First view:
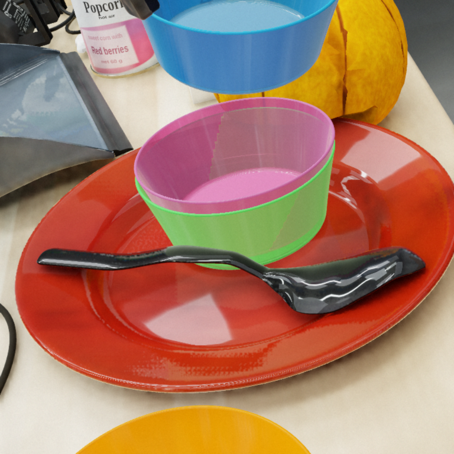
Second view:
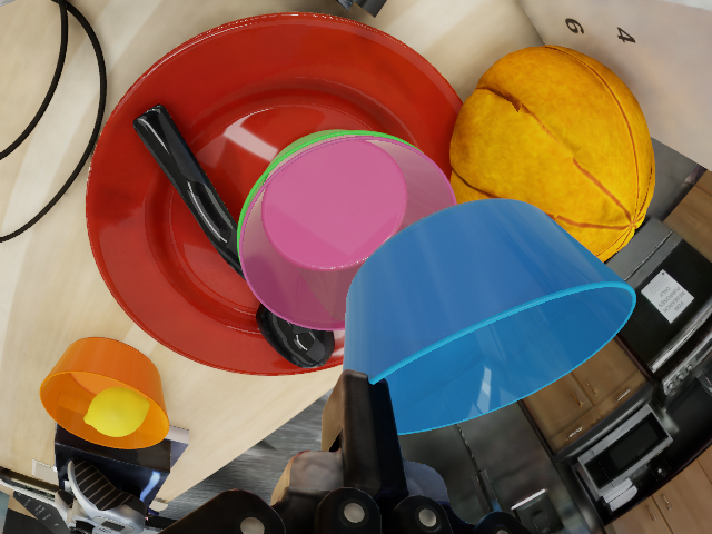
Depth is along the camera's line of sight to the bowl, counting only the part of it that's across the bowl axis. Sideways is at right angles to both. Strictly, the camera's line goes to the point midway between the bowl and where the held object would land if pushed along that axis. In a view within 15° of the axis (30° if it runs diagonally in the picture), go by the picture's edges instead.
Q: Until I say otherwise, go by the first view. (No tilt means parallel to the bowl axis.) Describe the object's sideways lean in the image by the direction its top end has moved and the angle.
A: Right, 9°

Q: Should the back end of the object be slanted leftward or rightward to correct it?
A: It should be slanted leftward.

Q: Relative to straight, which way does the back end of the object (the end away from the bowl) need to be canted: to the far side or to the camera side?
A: Far side

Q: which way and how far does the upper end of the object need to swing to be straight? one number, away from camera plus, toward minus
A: +11°

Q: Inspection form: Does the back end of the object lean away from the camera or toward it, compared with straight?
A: The back end leans 11° toward the camera.

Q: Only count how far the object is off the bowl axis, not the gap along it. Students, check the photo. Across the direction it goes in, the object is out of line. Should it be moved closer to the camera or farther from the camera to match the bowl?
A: Closer

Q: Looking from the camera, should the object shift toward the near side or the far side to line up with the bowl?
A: Near side

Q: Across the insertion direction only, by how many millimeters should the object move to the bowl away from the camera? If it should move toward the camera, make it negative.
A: -29.1 mm

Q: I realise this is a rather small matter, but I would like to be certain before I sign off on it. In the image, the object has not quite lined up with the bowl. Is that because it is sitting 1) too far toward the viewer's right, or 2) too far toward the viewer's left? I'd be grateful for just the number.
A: 1

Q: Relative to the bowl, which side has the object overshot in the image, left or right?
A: Right
